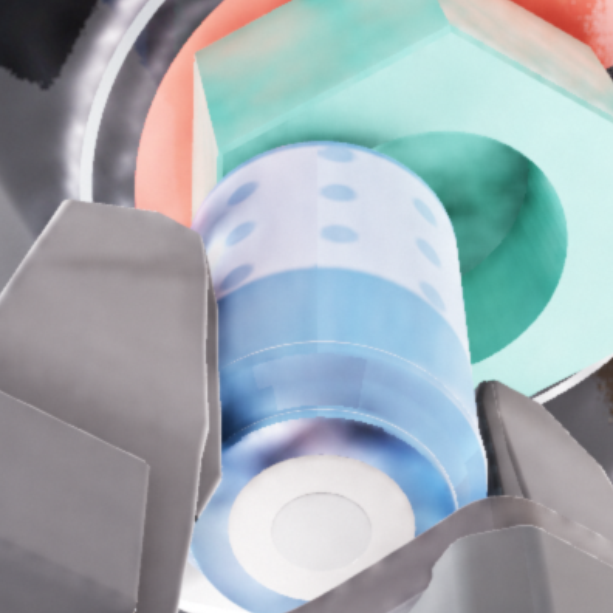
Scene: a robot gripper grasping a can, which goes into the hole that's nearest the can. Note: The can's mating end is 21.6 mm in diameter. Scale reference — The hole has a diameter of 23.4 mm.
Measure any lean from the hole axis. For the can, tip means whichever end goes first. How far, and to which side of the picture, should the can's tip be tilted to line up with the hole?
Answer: 8.7° to the left

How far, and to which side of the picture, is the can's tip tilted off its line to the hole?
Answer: 8.7° to the right

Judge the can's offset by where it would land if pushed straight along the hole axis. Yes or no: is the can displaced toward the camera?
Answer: Yes

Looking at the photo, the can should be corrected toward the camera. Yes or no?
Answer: No

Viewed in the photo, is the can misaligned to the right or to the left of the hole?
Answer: Left

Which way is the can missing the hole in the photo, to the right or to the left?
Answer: It's missing it to the left.
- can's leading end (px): (321, 255)
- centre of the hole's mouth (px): (430, 258)
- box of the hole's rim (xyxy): [290, 131, 567, 376]
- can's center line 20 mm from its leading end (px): (321, 399)
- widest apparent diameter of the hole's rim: 283 px
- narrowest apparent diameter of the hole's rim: 237 px
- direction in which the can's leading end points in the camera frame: [-0.01, -0.54, 0.84]
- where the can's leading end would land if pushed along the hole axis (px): (316, 239)
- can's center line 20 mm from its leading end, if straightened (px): (365, 395)
